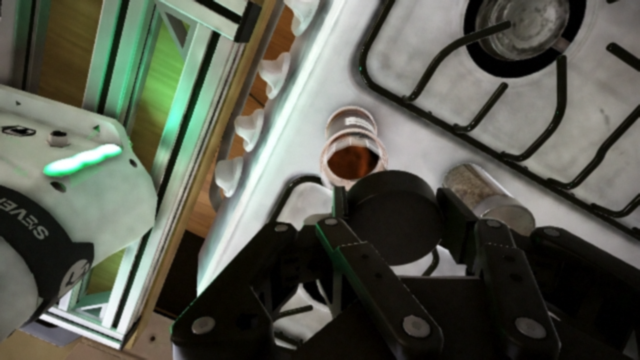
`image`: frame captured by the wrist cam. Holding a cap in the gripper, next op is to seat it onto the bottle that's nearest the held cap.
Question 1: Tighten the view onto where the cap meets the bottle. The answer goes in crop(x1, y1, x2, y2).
crop(240, 80, 460, 300)
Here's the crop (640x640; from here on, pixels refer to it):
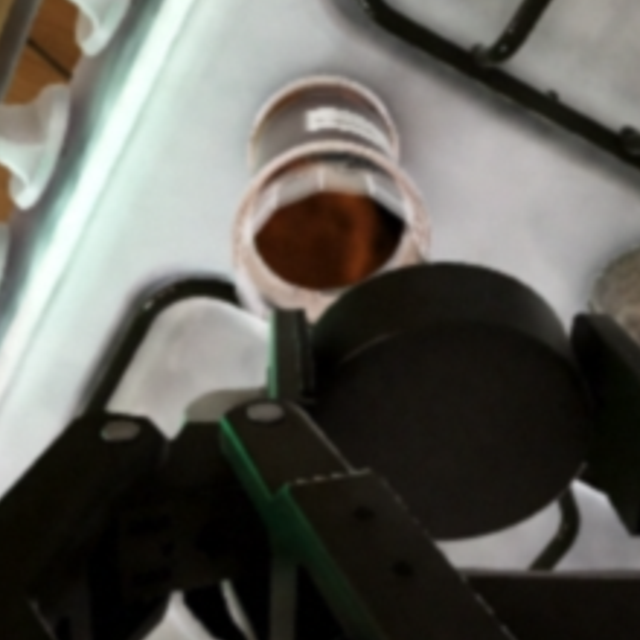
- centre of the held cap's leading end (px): [432, 375]
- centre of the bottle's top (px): [333, 278]
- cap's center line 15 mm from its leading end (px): [442, 429]
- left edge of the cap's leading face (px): [299, 394]
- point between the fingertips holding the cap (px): [431, 354]
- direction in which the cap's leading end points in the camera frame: [0.06, -0.54, 0.84]
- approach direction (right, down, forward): [0.07, -0.39, 0.92]
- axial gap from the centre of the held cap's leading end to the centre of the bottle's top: 3.69 cm
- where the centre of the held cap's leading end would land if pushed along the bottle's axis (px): [410, 296]
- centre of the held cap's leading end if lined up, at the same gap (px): [339, 354]
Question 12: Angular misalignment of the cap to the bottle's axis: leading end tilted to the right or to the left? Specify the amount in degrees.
right, 2 degrees
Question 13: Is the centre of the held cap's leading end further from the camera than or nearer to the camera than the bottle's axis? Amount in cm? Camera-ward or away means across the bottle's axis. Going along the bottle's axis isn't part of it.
further, 0.75 cm
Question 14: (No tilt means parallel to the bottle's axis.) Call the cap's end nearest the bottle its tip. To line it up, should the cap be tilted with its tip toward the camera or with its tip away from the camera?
Tilt it 10° with its tip away from the camera.
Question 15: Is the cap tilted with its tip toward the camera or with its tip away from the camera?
It's tilted 10° with its tip toward the camera.
